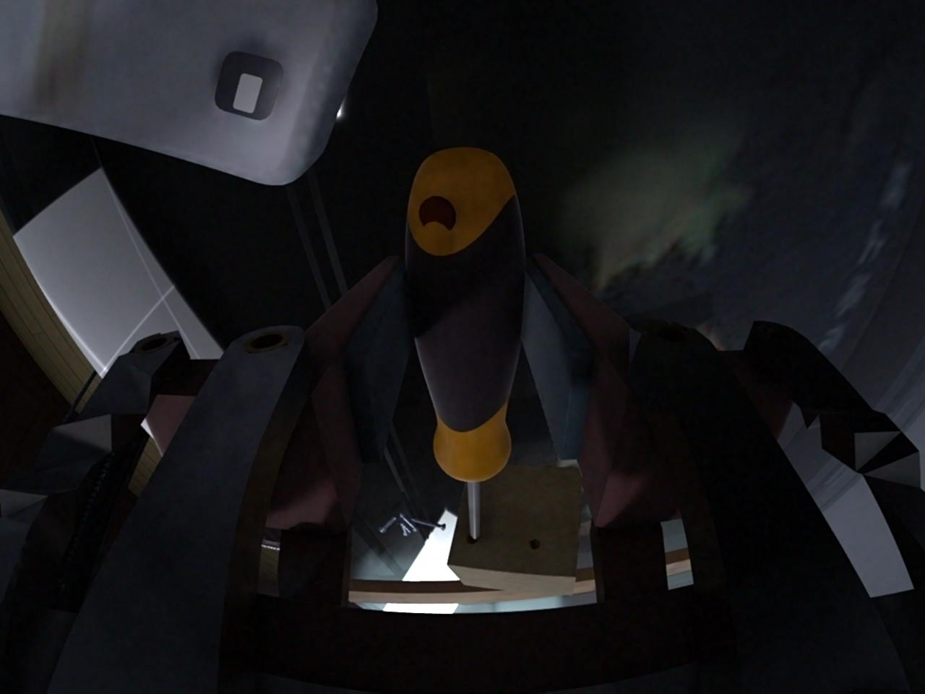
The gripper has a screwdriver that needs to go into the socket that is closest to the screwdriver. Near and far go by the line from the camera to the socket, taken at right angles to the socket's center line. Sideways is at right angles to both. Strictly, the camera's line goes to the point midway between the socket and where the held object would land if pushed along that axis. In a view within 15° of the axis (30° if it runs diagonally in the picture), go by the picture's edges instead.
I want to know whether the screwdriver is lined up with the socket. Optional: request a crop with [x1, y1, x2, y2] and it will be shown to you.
[420, 480, 520, 580]
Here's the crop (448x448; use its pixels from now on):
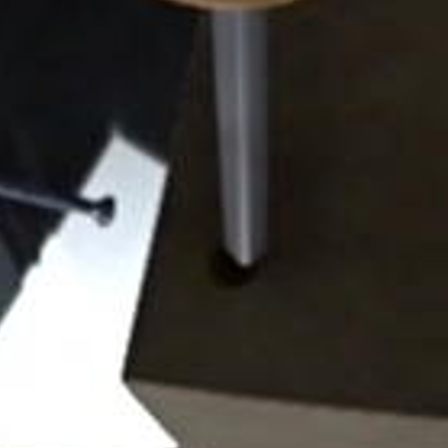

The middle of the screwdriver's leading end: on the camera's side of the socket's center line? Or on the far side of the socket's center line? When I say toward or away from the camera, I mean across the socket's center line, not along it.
Camera's side
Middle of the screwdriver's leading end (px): [247, 258]
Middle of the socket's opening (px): [233, 263]
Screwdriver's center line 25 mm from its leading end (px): [245, 179]
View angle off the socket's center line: 22°
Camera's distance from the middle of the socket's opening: 23.6 cm
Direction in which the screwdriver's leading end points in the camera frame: [0.03, 0.75, 0.66]
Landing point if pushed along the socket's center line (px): [249, 263]
